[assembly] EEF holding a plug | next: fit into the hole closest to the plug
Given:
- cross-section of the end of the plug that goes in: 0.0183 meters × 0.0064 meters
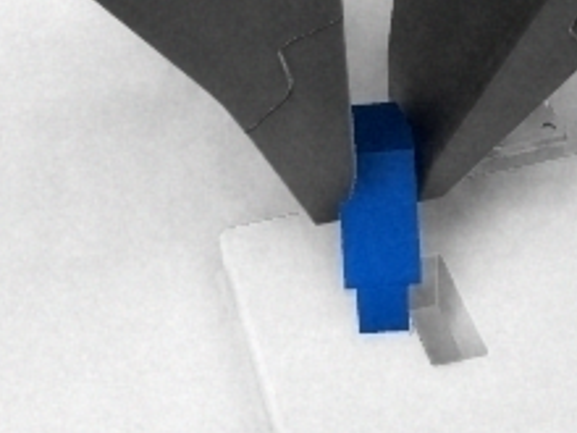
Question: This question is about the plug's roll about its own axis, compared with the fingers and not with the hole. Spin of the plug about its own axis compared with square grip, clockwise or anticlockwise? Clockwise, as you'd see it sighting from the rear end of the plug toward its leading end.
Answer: clockwise
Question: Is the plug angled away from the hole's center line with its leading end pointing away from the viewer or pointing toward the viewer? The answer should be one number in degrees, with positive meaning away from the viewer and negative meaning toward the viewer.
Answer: 0
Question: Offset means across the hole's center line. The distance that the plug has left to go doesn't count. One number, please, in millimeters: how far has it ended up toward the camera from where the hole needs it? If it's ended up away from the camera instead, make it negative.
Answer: -3.8 mm
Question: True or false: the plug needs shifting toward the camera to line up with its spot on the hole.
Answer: True
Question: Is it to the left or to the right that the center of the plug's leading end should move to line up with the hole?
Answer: right
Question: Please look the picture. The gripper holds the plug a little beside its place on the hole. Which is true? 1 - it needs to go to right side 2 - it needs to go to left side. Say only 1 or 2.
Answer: 1
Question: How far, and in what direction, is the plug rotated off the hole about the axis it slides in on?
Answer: 13 degrees clockwise
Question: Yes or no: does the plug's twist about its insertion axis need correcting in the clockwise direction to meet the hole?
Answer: No
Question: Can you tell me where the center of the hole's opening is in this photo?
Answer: (436, 306)
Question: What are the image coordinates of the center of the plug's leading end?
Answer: (379, 283)
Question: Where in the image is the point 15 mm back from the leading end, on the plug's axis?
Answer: (375, 198)
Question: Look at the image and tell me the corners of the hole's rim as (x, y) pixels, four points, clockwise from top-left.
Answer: (386, 263), (440, 252), (490, 353), (431, 365)
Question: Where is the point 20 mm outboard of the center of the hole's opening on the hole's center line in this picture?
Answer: (440, 189)
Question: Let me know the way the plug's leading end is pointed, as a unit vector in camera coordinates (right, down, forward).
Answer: [0.14, 0.70, 0.70]
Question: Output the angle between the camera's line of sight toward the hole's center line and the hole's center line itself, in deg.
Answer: 44
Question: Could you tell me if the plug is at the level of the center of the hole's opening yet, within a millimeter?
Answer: yes
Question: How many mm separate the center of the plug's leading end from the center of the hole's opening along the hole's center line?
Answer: 0.5 mm
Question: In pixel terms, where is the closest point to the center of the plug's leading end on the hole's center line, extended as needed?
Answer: (436, 304)
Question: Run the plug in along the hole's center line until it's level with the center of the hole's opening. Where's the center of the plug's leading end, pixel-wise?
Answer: (379, 285)
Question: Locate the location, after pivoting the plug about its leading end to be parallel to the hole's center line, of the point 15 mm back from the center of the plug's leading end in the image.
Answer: (378, 198)
